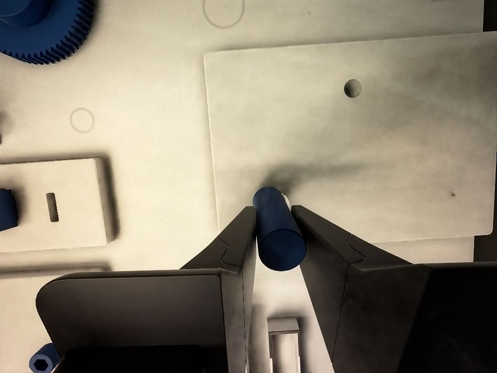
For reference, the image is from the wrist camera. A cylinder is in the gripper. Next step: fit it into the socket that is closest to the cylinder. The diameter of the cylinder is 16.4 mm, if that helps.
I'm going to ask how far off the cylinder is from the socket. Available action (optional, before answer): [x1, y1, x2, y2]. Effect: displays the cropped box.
[210, 160, 330, 280]
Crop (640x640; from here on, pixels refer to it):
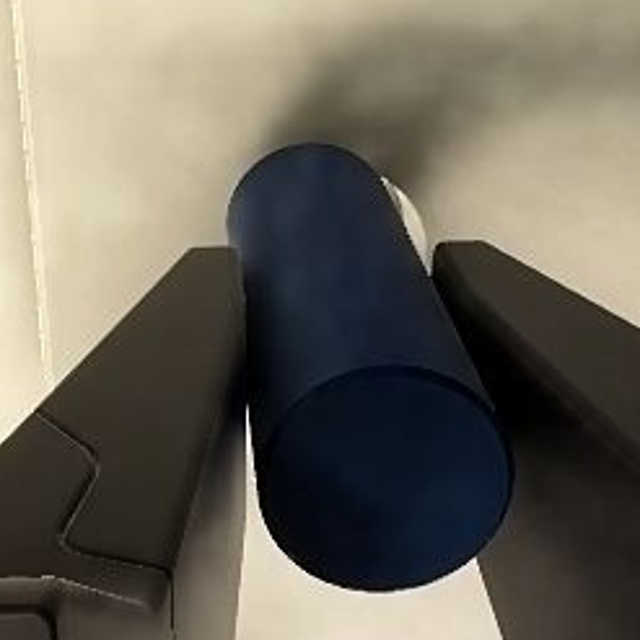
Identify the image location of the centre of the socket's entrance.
[341, 251]
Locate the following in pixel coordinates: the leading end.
[309, 221]
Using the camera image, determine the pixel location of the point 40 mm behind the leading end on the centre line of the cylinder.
[366, 417]
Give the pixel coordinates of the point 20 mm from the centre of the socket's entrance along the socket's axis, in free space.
[365, 297]
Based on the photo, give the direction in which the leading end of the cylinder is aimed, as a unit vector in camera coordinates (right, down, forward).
[-0.02, -0.29, 0.96]
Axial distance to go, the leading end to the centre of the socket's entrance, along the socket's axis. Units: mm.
Hard to tell from nearly end-on: roughly 0 to 10 mm. A side view would help.
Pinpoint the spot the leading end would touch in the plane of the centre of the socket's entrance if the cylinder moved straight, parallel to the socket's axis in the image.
[307, 216]
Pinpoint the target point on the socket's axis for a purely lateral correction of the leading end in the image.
[344, 256]
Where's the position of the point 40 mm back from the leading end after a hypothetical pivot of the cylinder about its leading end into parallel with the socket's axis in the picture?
[356, 325]
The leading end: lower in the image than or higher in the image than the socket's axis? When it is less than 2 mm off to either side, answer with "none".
higher
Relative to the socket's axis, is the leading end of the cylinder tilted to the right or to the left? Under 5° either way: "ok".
ok
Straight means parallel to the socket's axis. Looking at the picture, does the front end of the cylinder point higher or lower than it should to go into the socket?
higher
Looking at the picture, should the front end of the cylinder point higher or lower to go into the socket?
lower
